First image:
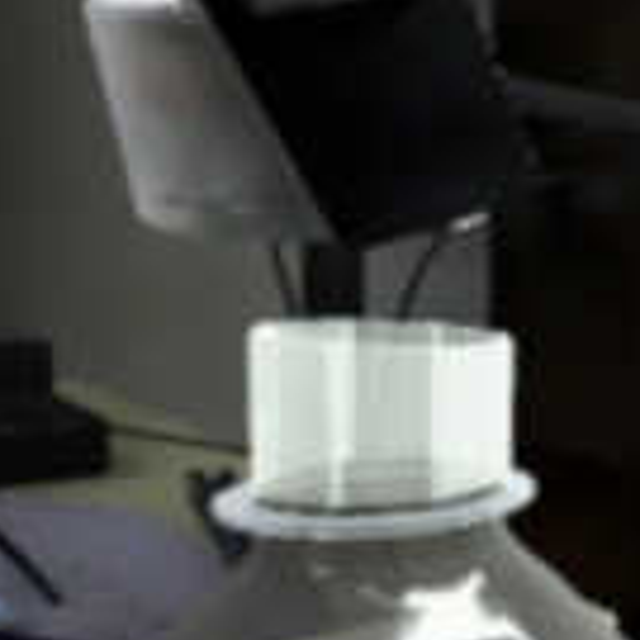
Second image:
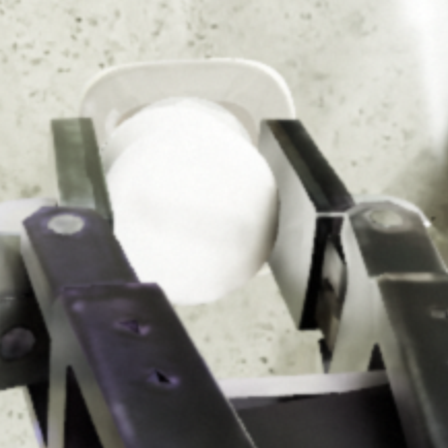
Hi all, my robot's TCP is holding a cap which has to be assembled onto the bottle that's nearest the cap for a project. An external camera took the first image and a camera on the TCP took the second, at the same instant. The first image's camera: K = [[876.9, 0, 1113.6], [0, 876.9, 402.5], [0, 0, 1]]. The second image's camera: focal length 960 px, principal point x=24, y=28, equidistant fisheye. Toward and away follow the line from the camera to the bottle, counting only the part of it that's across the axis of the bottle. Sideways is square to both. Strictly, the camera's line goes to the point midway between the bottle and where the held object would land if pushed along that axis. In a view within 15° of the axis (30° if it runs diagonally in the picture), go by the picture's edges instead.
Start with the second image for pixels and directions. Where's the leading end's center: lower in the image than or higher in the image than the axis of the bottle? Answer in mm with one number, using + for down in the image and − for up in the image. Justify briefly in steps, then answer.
Leading end at x=172, y=190, bottle at x=189, y=165
Gap along the axis ≈ 14.0 mm
Pushed straight on, it lands at x=172, y=190
Its miss has a component of 24.2 px down in the image
Scale that way ≈ 5.01 px/mm
Offset = 24.2 / 5.01 = 4.8 mm
Final answer: +4.8

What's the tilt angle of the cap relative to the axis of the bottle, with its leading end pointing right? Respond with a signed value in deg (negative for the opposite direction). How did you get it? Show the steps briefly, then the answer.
Leading end at x=172, y=190
20 mm back along its center line: x=189, y=212
If it were straight, that would be at x=171, y=190
The difference has a component of 17.3 px right
At about 6.08 px/mm, that's 17.3 / 6.08 = 2.8 mm
Its rear end leans asin(2.8 / 20) = 8° that way, so its leading end points left
Final answer: -8

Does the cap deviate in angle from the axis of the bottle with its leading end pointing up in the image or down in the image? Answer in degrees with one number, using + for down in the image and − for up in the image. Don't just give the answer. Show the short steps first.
Leading end at x=172, y=190
20 mm back along its center line: x=189, y=212
If it were straight, that would be at x=171, y=190
The difference has a component of 21.6 px down in the image
At about 6.07 px/mm, that's 21.6 / 6.07 = 3.6 mm
Its rear end leans asin(3.6 / 20) = 10° that way, so its leading end points up in the image
Final answer: -10

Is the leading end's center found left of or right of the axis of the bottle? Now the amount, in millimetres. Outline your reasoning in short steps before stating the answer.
Leading end at x=172, y=190, bottle at x=189, y=165
Gap along the axis ≈ 14.0 mm
Pushed straight on, it lands at x=172, y=190
Its miss has a component of 16.7 px left
Scale that way ≈ 5.0 px/mm
Offset = 16.7 / 5.0 = 3.3 mm
Final answer: left, 3.3 mm
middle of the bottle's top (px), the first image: x=391, y=332
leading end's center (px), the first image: x=330, y=212
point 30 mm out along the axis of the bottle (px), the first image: x=392, y=84
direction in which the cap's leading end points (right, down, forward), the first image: [-0.16, 0.92, 0.37]
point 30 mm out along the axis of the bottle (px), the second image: x=191, y=161
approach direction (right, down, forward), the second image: [0.16, 0.16, 0.97]
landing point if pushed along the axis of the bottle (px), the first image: x=331, y=328
